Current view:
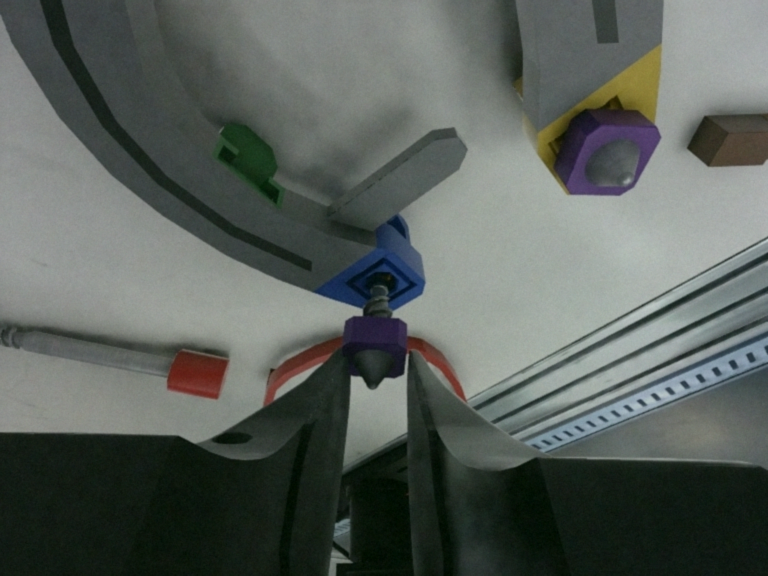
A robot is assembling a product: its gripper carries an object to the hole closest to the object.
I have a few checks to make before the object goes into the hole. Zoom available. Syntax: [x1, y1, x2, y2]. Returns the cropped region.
[330, 260, 430, 360]
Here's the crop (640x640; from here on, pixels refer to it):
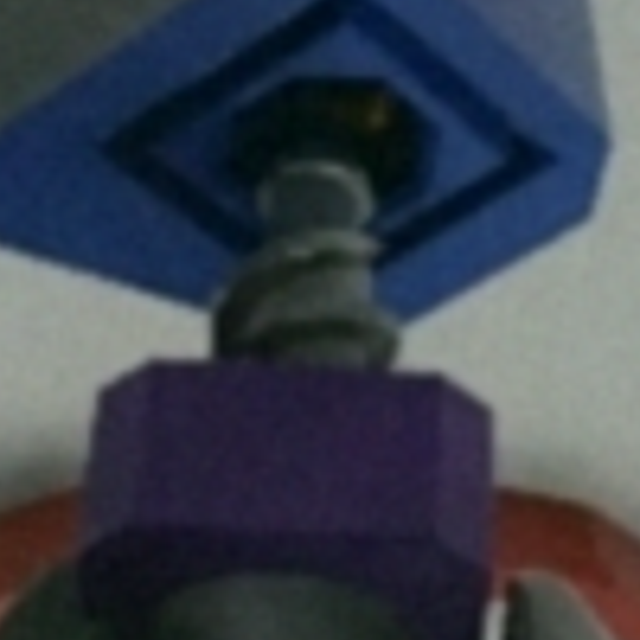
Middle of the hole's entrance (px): [326, 156]
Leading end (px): [317, 168]
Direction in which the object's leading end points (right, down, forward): [0.05, -0.74, 0.68]
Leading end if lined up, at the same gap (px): [327, 161]
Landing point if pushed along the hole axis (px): [316, 162]
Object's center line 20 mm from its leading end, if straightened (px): [330, 425]

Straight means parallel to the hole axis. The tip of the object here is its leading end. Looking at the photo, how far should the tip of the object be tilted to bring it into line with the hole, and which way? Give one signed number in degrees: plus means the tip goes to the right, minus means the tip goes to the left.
-5.2°

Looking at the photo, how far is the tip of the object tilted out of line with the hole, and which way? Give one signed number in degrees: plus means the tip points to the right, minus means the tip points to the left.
5.2°

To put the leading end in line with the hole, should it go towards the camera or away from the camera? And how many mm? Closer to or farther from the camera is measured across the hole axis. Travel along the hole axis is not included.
0.5 mm towards
